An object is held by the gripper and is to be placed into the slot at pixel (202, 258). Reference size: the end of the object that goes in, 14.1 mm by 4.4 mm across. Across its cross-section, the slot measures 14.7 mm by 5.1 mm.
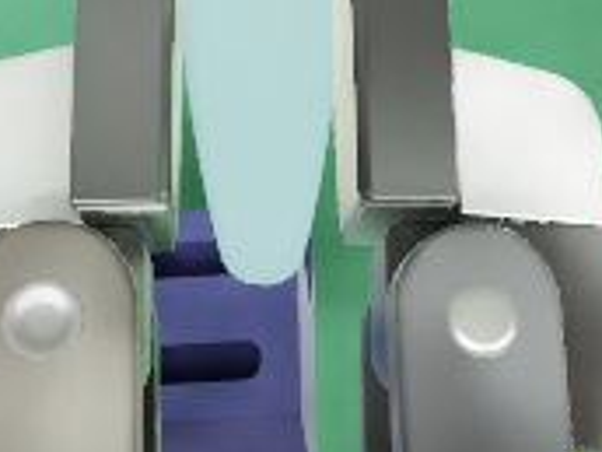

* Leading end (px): (262, 278)
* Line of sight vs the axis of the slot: 32°
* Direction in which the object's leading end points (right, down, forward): [-0.05, 0.74, 0.67]
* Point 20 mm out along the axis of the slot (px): (180, 165)
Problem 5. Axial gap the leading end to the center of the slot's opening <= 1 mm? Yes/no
No
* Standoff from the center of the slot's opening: 4.7 mm
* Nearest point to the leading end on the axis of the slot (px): (197, 238)
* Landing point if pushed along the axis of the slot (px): (266, 298)
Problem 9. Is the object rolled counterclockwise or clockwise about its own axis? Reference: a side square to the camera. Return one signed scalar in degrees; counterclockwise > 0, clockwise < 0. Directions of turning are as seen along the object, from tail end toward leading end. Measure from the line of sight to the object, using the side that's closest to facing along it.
-2
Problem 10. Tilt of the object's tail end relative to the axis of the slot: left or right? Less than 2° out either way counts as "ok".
Right
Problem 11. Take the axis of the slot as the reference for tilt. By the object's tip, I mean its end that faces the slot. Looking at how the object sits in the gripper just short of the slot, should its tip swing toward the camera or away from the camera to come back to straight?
Its tip should swing 4° away from the camera.
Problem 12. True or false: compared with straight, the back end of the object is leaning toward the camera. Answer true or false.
false
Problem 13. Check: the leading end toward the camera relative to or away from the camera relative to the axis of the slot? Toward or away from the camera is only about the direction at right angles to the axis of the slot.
Toward
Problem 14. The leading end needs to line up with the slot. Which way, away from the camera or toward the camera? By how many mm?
Away, 7.6 mm
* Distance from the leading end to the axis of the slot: 10.1 mm
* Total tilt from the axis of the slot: 7°
